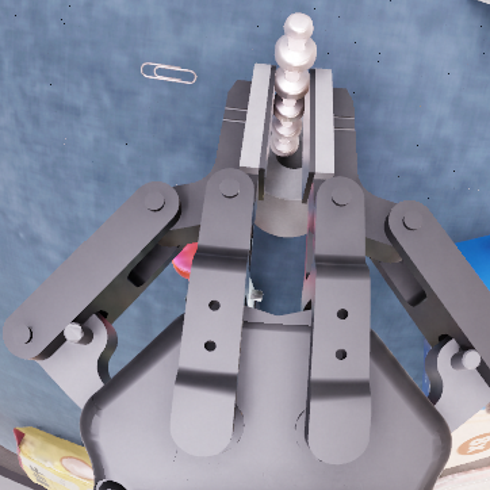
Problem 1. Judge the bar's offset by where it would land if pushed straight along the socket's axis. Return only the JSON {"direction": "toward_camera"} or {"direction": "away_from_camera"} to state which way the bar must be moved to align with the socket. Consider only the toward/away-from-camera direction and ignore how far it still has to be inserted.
{"direction": "toward_camera"}
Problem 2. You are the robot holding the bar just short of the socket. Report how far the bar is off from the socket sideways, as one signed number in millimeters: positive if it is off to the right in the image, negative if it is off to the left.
-4.2 mm
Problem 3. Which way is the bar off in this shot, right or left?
It's off to the left.
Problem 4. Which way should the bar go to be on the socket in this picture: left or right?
right
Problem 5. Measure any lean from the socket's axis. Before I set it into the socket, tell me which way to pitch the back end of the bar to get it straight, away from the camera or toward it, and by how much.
Away from the camera by 11.6°
